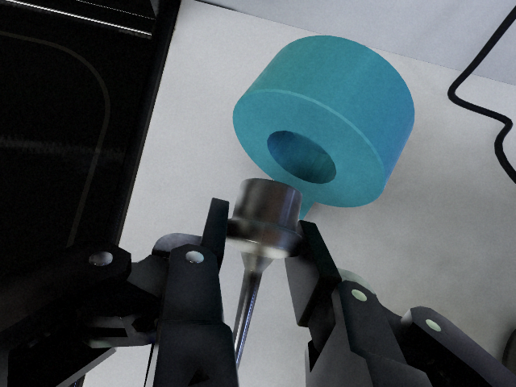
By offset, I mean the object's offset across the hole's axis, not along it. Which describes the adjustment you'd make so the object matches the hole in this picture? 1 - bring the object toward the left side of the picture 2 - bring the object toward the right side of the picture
2

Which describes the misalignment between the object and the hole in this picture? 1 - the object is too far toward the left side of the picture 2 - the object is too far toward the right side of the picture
1

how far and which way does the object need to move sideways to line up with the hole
3.2 mm right

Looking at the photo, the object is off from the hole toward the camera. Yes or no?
Yes

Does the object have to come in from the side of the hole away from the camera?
No

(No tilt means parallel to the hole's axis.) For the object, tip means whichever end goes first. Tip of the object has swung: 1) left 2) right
1

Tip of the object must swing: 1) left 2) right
2

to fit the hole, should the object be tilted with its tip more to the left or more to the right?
right

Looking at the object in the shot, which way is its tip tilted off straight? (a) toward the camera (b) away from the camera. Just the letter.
a

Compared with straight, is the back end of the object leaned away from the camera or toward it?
Away from the camera
